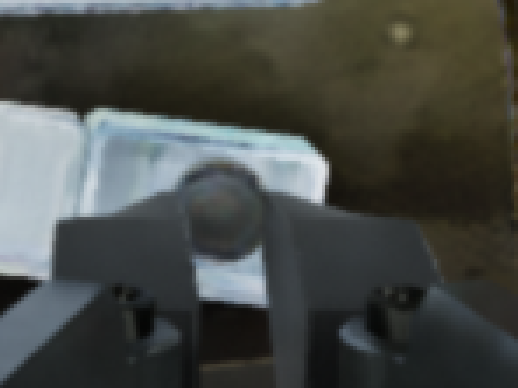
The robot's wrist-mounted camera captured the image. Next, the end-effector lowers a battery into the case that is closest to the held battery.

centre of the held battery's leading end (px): (219, 205)
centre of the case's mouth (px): (200, 217)
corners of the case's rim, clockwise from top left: (105, 134), (318, 164), (295, 299), (81, 271)
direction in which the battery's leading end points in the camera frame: [-0.02, -0.09, 1.00]
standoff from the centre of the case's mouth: 2.9 mm
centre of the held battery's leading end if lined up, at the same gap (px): (205, 224)
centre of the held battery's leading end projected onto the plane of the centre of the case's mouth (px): (214, 199)
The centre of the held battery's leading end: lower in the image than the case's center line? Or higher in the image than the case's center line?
higher
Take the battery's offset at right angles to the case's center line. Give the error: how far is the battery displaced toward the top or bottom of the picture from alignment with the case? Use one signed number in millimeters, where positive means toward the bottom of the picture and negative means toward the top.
-2.0 mm
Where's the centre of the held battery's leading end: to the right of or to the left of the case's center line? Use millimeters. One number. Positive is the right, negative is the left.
1.5
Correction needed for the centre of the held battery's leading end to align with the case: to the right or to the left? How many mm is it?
1.5 mm left
